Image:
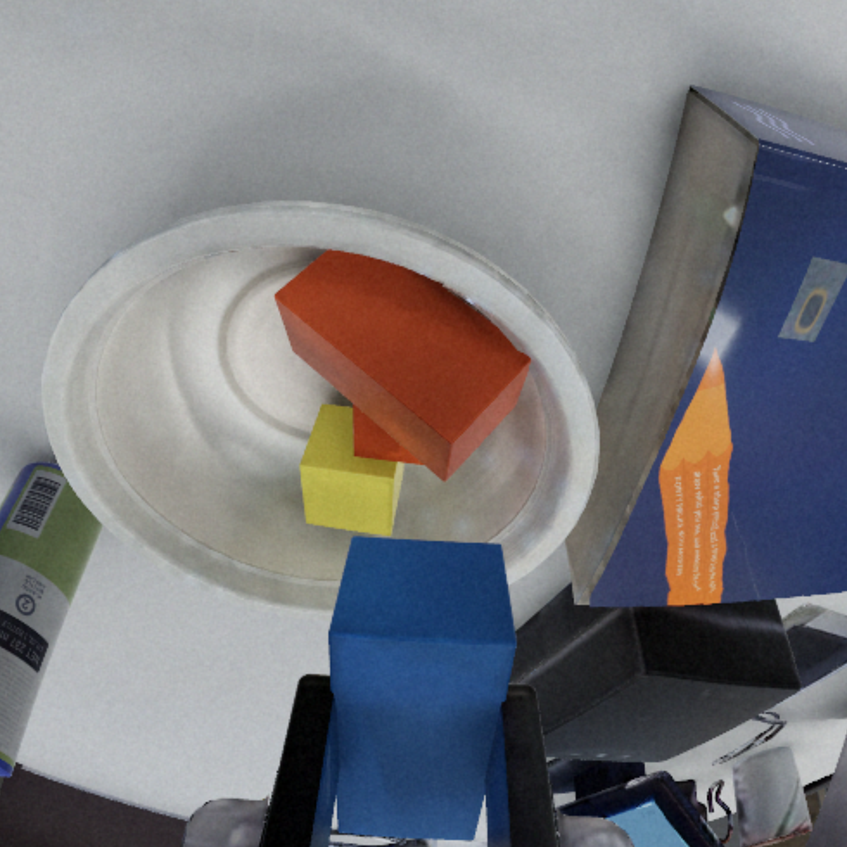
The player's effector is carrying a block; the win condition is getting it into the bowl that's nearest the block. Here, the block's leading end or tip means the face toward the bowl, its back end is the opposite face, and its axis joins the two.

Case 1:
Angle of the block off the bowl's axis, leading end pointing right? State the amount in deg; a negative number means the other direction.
+3
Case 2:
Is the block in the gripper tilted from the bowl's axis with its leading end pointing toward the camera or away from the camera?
away
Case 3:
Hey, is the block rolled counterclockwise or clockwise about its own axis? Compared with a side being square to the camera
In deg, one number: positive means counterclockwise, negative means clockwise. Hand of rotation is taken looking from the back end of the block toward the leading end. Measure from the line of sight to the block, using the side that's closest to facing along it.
-1
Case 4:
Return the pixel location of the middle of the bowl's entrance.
(308, 483)
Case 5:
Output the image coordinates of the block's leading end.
(419, 653)
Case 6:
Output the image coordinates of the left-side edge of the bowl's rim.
(73, 451)
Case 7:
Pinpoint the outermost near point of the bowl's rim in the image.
(313, 246)
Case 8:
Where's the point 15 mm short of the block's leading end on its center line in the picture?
(416, 702)
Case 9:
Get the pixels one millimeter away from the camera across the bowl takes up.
2.4
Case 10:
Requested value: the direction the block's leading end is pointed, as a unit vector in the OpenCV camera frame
[0.07, -0.34, 0.94]
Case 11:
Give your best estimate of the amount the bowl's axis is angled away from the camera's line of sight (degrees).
50
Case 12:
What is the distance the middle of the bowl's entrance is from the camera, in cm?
16.7 cm
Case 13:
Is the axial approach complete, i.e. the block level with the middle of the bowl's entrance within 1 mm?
no
